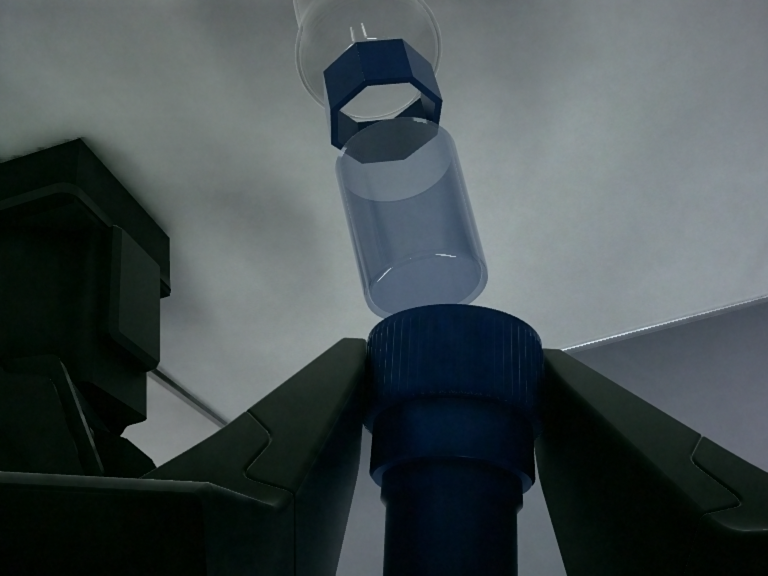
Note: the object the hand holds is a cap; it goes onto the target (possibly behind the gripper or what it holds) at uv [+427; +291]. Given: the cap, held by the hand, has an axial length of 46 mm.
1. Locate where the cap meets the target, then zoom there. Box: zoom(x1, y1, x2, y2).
zoom(190, 126, 640, 576)
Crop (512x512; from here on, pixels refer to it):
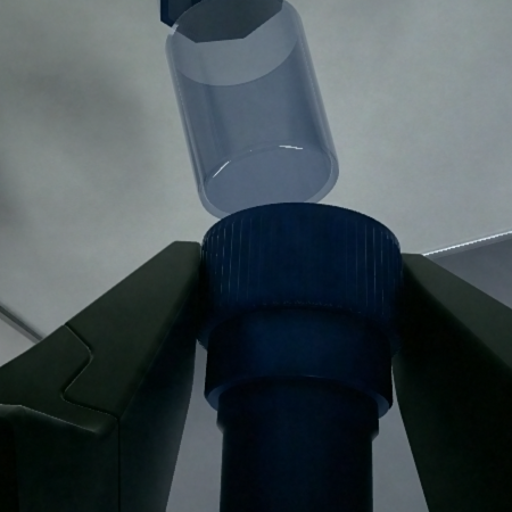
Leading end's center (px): (299, 251)

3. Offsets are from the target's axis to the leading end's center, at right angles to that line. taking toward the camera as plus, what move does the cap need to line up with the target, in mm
+5.2 mm
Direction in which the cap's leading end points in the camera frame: [0.07, -0.84, 0.53]
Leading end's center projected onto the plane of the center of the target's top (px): (287, 203)
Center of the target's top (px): (270, 188)
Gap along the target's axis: 8.1 mm

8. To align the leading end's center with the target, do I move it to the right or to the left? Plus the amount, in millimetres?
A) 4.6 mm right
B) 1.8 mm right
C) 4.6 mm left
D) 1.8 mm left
D

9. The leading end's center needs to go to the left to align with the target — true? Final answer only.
Yes
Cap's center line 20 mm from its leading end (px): (297, 390)

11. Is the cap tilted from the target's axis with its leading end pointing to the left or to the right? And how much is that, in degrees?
Right, 14 deg

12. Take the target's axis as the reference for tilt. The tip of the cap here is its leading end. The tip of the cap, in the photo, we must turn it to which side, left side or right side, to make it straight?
left
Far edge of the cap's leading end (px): (308, 292)
